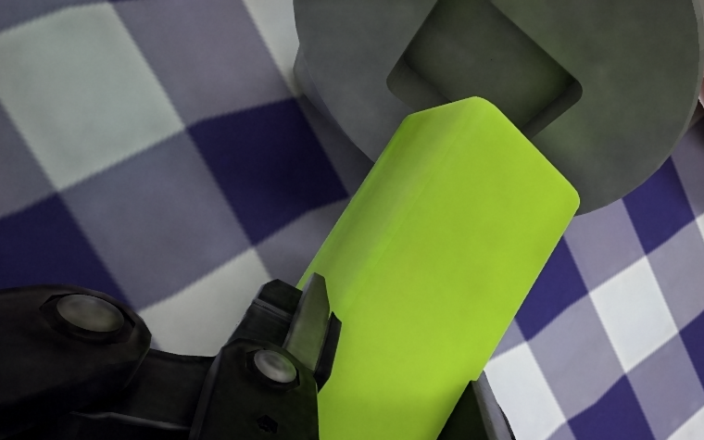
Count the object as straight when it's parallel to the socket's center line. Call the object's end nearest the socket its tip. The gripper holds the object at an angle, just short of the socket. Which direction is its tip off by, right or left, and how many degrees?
Right, 7 degrees
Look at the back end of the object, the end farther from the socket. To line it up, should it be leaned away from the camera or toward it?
Toward it
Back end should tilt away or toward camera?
toward
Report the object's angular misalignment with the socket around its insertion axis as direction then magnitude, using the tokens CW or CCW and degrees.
CW 12
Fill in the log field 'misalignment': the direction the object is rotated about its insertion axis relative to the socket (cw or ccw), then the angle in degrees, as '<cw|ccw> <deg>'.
cw 12
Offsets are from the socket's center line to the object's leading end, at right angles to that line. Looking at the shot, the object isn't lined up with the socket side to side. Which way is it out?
Right
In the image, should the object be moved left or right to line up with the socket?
Left
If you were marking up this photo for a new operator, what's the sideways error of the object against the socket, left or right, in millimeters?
Right, 9 mm
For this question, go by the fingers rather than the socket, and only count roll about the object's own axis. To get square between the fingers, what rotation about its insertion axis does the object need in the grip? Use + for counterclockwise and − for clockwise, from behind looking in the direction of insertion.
13°
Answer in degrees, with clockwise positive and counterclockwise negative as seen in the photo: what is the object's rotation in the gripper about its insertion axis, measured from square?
+13°
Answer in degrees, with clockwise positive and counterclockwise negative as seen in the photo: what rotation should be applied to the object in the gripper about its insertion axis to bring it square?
-13°
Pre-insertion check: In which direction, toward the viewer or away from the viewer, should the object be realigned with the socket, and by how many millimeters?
Toward the viewer, 3 mm
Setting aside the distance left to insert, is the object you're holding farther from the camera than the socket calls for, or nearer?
Farther
